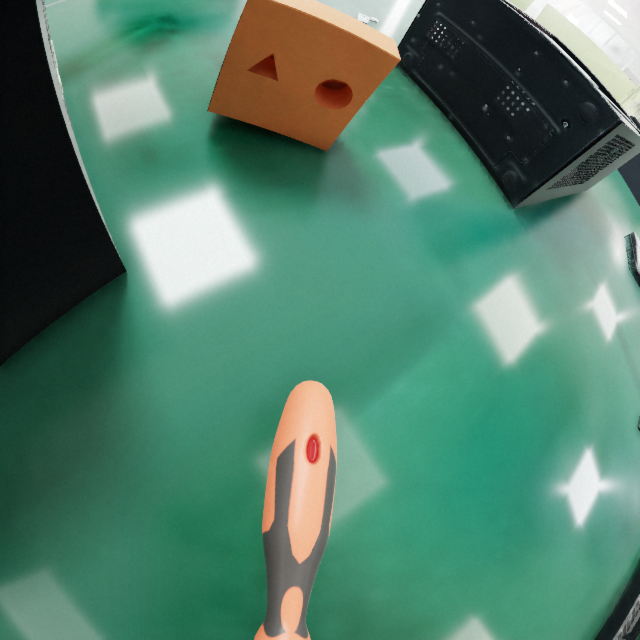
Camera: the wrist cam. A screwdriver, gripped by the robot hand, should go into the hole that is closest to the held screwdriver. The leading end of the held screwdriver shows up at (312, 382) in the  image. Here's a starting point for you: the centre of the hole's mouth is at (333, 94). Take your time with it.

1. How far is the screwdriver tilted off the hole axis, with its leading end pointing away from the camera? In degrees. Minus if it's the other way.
+19
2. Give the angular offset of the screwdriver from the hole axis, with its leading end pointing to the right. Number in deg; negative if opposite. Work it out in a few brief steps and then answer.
Leading end at (312, 382)
50 mm back along its center line: (298, 506)
If it were straight, that would be at (305, 504)
The difference has a component of 6.0 px to the left
At about 2.69 px/mm, that's 6.0 / 2.69 = 2.2 mm
Its rear end leans asin(2.2 / 50) = 3° that way, so its leading end points to the right
Answer: +3
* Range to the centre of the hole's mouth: 25.4 cm
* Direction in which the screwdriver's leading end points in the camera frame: [0.09, -0.79, 0.61]
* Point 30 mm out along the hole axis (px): (332, 117)
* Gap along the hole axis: 196.8 mm
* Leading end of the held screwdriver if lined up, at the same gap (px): (318, 383)
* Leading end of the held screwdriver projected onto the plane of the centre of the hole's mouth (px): (329, 94)
